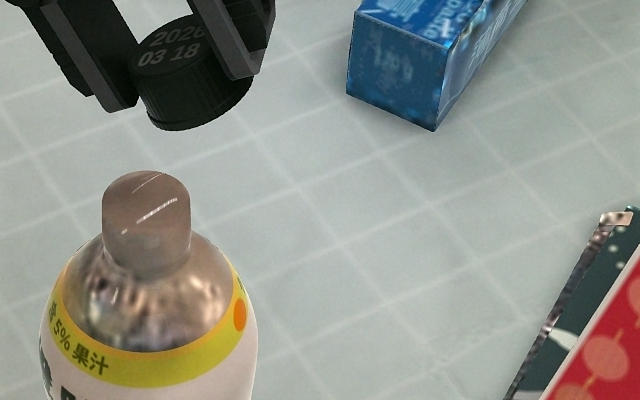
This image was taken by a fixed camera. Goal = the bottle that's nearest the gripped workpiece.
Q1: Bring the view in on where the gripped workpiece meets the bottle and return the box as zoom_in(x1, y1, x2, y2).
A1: zoom_in(50, 0, 350, 300)
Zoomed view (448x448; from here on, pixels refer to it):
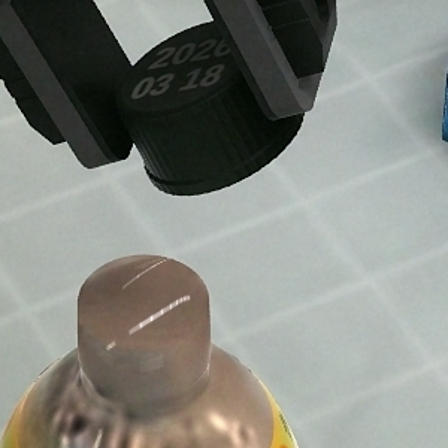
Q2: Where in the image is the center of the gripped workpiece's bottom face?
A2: (227, 140)
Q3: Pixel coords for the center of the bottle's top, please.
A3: (143, 301)
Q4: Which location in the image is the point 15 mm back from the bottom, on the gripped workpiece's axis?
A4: (190, 74)
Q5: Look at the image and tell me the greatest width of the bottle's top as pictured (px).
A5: 133 px
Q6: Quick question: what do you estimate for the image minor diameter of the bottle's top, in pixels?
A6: 96 px
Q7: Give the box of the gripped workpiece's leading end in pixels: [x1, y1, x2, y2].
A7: [149, 86, 305, 197]
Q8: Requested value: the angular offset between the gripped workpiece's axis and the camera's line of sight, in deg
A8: 61.1 degrees
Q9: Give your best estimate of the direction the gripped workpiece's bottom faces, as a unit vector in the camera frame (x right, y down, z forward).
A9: [0.39, 0.73, 0.56]
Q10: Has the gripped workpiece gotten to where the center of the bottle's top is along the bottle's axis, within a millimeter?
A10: No
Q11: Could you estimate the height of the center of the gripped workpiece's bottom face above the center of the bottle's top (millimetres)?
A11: 41 mm
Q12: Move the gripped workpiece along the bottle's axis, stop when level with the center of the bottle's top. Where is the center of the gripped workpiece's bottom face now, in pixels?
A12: (226, 300)
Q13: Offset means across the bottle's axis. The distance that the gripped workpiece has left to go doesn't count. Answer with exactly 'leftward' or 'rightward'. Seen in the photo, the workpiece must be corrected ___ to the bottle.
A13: leftward
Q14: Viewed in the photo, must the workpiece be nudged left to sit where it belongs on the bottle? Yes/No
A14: Yes
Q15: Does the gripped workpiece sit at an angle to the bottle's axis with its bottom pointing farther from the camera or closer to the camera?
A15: Closer
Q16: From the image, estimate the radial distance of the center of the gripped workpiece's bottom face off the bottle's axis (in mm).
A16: 16 mm
